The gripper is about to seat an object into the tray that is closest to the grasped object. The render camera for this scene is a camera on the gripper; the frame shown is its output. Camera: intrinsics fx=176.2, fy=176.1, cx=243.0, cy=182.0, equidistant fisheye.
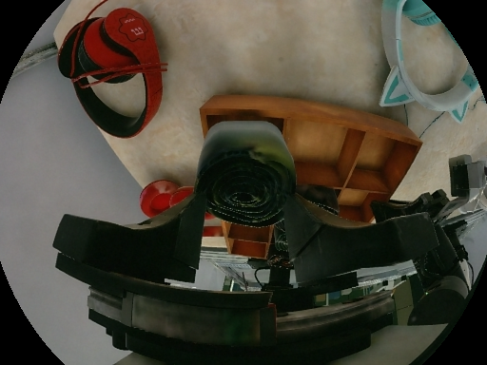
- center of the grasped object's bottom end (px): [244, 155]
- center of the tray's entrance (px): [246, 150]
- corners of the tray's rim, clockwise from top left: [205, 114], [287, 118], [279, 180], [215, 174]
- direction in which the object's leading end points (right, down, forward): [0.01, -0.68, 0.74]
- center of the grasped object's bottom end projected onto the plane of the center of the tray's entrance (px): [245, 150]
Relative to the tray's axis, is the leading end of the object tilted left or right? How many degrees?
8° left
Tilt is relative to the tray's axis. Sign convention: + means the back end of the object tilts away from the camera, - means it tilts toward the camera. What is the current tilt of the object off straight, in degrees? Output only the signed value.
-4
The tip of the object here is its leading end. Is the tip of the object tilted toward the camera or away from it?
away
